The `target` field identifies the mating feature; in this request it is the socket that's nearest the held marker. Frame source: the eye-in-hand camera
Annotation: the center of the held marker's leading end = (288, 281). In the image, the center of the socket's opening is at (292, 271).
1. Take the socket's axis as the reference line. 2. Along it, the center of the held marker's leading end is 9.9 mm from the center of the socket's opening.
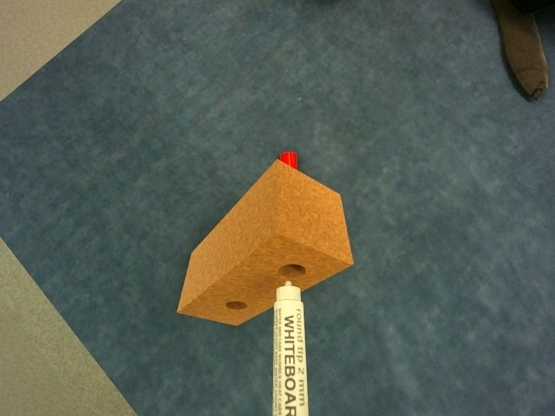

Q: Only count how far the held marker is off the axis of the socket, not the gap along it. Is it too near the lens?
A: Yes
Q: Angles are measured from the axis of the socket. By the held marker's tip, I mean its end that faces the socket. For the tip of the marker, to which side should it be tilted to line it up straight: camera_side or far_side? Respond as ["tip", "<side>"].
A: ["tip", "far_side"]
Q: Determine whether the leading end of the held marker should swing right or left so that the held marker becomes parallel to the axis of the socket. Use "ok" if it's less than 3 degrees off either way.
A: ok
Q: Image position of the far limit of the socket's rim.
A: (292, 277)
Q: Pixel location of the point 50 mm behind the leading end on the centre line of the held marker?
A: (290, 383)
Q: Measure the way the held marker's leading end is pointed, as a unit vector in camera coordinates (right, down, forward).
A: [0.00, -0.83, 0.56]
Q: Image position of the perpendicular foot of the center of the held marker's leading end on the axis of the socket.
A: (292, 285)
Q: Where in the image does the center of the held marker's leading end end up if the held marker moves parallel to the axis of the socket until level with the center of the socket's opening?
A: (287, 265)
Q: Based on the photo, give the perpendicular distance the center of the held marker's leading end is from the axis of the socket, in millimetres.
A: 7.0 mm
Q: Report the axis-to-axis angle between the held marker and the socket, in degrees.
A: 7 degrees
